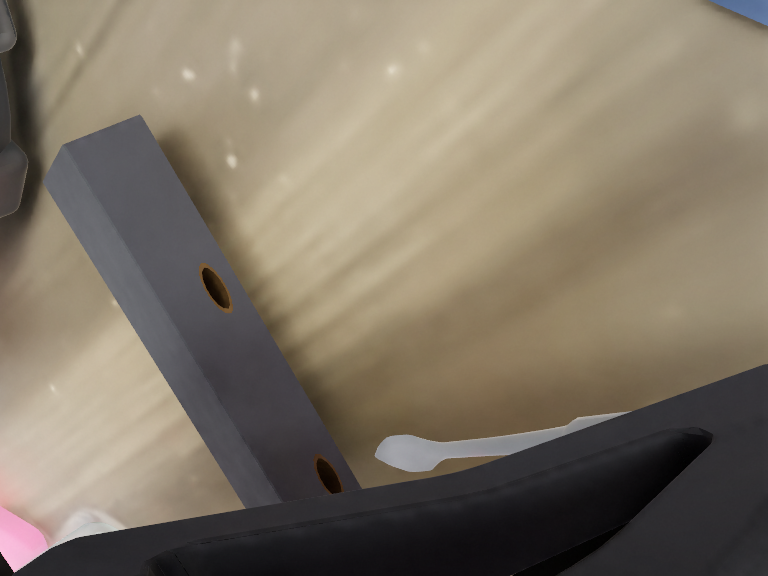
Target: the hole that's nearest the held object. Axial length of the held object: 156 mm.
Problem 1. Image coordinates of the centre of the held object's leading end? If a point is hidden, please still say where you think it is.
(375, 456)

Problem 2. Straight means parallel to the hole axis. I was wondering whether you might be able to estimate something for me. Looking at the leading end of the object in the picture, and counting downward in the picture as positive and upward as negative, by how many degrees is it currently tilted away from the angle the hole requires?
+4°

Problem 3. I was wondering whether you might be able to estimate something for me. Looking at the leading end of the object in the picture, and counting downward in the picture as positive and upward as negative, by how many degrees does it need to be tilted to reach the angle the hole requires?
-4°

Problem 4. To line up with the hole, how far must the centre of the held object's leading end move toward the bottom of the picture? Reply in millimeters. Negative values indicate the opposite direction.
4.7

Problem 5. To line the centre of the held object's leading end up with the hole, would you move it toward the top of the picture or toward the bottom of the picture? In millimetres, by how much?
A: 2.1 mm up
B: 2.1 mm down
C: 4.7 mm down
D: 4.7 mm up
C

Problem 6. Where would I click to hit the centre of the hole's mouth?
(328, 477)

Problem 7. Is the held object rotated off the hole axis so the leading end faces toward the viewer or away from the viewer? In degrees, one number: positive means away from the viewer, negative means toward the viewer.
1

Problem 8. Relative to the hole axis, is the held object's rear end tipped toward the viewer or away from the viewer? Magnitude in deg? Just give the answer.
toward, 1 deg

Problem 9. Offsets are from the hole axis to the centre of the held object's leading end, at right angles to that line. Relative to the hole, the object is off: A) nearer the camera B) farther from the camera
A

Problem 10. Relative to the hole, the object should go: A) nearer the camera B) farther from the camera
B

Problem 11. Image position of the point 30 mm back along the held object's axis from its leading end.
(480, 446)
